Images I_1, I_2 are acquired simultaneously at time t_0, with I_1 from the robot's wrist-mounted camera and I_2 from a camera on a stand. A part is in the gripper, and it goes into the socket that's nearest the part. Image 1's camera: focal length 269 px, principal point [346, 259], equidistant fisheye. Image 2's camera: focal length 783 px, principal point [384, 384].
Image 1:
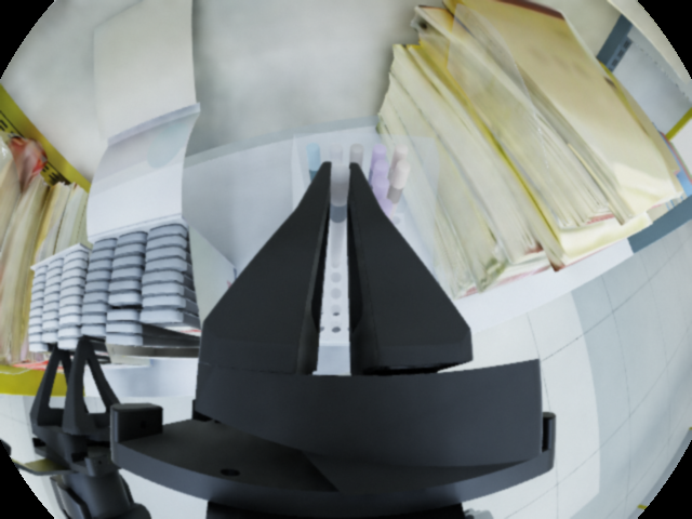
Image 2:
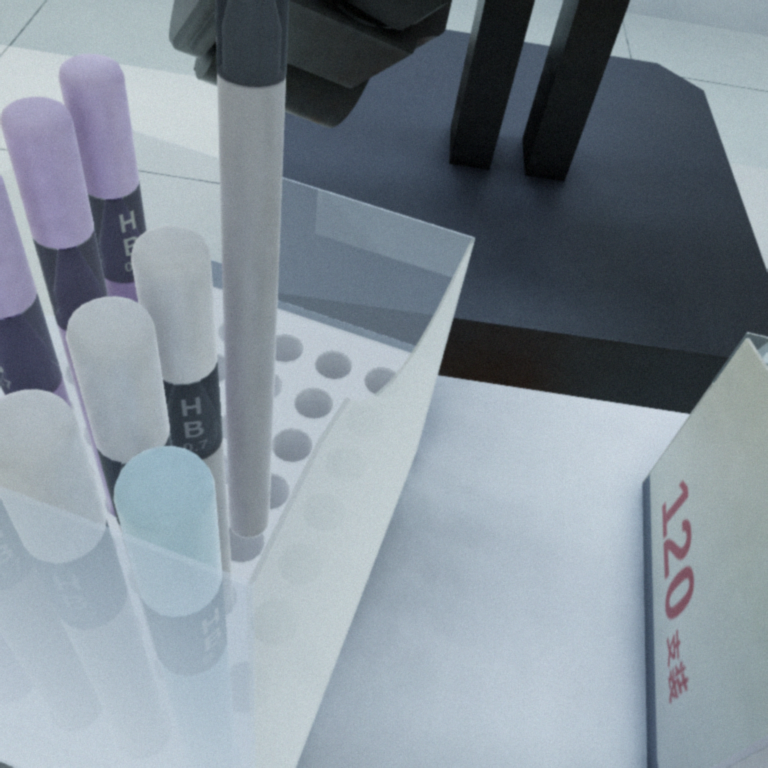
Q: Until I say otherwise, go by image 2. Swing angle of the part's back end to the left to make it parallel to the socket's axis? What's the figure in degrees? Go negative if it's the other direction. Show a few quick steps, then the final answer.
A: Leading end at [248, 523]
50 mm back along its center line: [249, 352]
If it were straight, that would be at [245, 375]
The difference has a component of 4.7 px to the right
At about 6.06 px/mm, that's 4.7 / 6.06 = 0.8 mm
Its back end leans asin(0.8 / 50) = 1° that way, so its leading end points to the left
=> 1

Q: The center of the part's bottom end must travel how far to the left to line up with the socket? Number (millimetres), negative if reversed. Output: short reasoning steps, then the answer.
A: Leading end at [248, 523], socket at [242, 541]
Gap along the axis ≈ 3.3 mm
Pushed straight in, it lands at [249, 531]
Its miss has a component of 7.4 px to the right
Scale that way ≈ 4.7 px/mm
Offset = 7.4 / 4.7 = 1.6 mm
=> 1.6

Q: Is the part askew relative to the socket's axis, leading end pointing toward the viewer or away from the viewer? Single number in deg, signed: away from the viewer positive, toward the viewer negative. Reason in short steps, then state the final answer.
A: If it were straight, the part would be seen about 29° from end-on
It's seen about 35° from end-on
Its back end leans 35 - 29 = 6° away from the viewer, so its leading end points toward the viewer
=> -6

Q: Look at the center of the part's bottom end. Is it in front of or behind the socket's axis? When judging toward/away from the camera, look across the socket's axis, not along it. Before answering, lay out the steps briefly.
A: Image 2: leading end at [248, 523], socket at [242, 541]
Image 1: leading end at [335, 263], socket at [335, 261]
Let g be the gap along the axis, d the offset away from image 2's camera, and s the offset to the right in image 2
s ≈ 1.6 mm
In image 2 it looks 3.6 mm out along the axis: 0.47 g + 0.88 d - 0.01 s = 3.6
In image 1 it looks -1.5 mm out along the axis: 0.34 g - 0.86 d - 0.37 s = -1.5
Solving: g = 3.3 mm, d = 2.4 mm
=> Behind
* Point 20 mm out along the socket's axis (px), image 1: [335, 252]
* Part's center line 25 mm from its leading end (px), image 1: [335, 255]
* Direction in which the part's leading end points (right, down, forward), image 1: [-0.05, 0.26, 0.97]
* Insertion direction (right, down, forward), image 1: [-0.02, 0.35, 0.94]
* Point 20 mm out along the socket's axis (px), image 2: [240, 493]
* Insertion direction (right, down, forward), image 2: [-0.12, 0.63, 0.77]
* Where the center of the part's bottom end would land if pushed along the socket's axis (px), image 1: [335, 264]

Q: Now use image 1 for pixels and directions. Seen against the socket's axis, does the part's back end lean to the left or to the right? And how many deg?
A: 1° right
